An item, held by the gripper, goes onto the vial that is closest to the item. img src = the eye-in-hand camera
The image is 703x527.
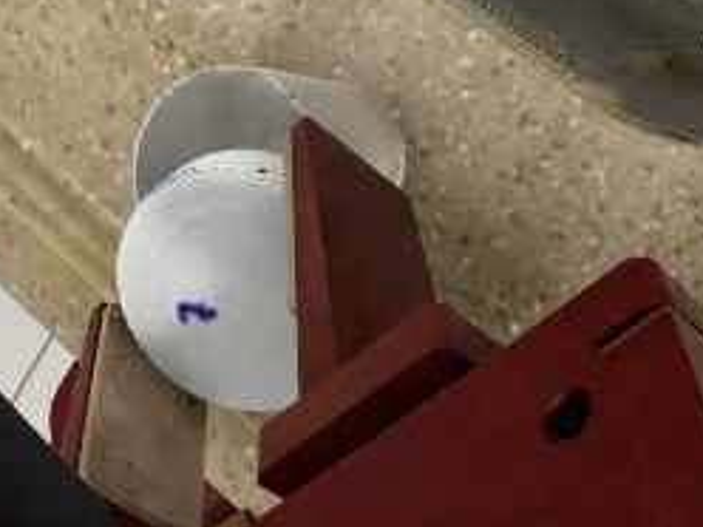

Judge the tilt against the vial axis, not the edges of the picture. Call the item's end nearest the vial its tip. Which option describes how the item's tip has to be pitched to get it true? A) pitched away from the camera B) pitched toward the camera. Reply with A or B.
B
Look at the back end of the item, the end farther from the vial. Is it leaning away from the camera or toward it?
Toward it
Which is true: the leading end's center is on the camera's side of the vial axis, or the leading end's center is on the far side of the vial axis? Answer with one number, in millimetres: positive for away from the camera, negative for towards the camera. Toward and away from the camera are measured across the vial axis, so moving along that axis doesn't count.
-6
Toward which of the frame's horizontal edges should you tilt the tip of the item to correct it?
Toward the bottom edge
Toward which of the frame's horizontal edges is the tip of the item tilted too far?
Toward the top edge
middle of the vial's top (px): (224, 177)
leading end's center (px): (255, 272)
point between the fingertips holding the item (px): (243, 261)
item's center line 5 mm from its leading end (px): (245, 283)
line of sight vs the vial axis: 28 deg
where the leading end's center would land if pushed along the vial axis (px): (274, 266)
